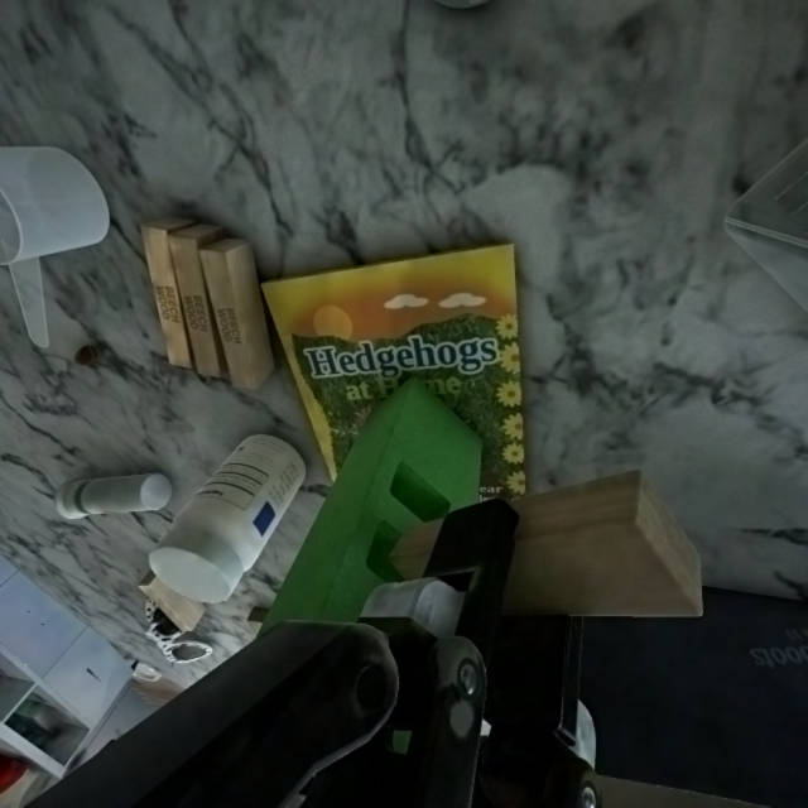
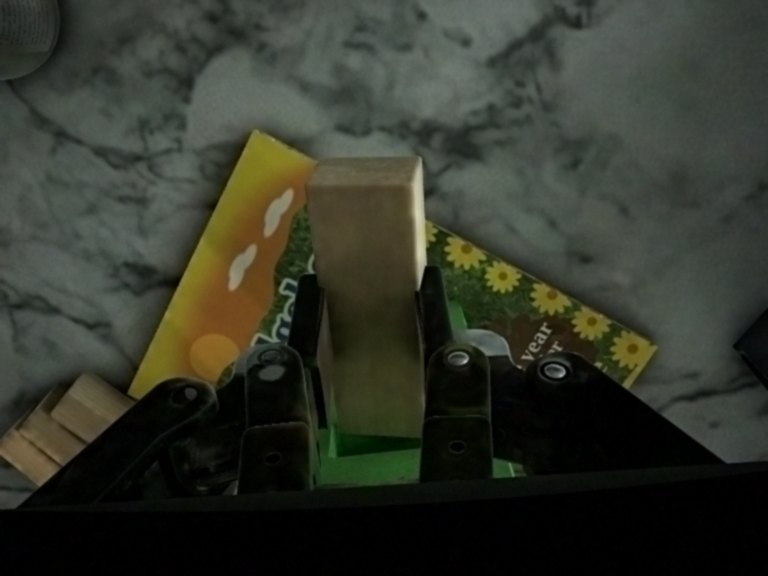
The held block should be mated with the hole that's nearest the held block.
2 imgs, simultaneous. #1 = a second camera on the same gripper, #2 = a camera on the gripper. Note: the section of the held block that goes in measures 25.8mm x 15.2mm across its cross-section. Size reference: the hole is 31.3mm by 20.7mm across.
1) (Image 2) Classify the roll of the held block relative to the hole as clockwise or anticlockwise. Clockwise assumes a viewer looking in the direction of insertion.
clockwise
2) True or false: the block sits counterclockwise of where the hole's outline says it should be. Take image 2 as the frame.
False.
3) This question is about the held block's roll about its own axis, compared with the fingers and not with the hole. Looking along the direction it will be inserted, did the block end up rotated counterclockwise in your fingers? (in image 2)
No
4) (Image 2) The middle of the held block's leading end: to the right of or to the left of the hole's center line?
right
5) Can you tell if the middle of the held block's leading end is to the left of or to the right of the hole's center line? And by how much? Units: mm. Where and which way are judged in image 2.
right, 1.5 mm
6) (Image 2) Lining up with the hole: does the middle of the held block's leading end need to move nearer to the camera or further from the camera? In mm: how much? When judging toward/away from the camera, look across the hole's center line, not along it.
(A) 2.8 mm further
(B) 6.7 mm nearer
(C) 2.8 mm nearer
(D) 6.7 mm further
A
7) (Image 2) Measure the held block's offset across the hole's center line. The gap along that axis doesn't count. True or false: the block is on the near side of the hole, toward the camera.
True
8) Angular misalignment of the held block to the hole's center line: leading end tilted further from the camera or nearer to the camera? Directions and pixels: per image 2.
further
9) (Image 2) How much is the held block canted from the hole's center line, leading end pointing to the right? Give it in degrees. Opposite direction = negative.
-1
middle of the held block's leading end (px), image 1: [420, 569]
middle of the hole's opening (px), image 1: [406, 566]
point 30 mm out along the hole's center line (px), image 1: [472, 533]
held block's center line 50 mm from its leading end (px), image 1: [552, 549]
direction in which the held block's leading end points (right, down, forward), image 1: [-0.63, 0.38, 0.68]
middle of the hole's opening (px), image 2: [383, 434]
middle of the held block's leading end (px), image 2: [386, 419]
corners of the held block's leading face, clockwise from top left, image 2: [348, 400], [434, 404], [427, 439], [337, 435]
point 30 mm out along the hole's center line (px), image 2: [369, 338]
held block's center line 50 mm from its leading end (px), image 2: [368, 266]
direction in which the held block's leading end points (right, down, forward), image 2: [0.09, 0.85, 0.52]
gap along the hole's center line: 6.0 mm
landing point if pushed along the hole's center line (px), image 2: [389, 438]
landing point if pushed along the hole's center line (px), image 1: [408, 575]
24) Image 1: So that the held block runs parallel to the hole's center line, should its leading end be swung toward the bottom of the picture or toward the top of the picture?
down
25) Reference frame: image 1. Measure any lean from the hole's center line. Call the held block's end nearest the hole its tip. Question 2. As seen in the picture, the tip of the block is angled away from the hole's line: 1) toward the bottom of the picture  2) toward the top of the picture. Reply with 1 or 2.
2
